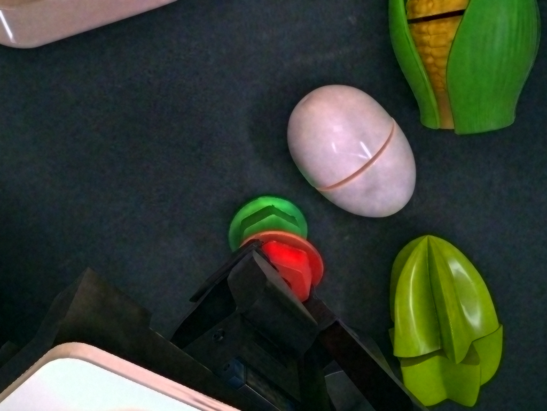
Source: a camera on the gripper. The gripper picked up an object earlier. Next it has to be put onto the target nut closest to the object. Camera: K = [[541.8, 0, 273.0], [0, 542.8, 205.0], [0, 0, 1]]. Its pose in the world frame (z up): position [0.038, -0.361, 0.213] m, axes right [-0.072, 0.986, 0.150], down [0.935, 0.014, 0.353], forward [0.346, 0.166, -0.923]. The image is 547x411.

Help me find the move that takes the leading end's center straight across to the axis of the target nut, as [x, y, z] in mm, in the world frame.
[-2.6, -1.6, 0.0]

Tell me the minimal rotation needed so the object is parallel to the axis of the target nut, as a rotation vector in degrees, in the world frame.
[-16, -18, 0]

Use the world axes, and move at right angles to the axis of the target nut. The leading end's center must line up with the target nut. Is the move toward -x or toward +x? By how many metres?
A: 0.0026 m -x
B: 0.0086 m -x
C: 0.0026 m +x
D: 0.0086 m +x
A

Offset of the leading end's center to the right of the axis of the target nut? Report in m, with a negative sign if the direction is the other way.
0.0005

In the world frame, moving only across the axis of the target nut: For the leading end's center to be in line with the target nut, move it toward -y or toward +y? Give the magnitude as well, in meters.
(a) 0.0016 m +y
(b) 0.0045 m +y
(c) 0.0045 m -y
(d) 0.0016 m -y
d

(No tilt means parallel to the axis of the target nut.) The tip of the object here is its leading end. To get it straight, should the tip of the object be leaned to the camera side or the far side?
Lean it 11.1° to the far side.

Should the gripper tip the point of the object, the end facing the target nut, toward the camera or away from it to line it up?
Away from it

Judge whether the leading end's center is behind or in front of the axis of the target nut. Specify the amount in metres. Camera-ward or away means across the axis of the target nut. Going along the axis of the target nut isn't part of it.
Behind, 0.0031 m

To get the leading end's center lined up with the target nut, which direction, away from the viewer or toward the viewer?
Toward

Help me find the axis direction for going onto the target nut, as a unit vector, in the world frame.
[0.00, 0.00, -1.00]
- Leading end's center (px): (279, 263)
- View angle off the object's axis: 44.2 deg
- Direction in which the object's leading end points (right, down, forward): [0.16, -0.60, 0.78]
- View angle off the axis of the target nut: 26.5 deg
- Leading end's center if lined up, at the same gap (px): (276, 257)
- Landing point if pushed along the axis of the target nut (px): (275, 251)
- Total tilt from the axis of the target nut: 24.1 deg
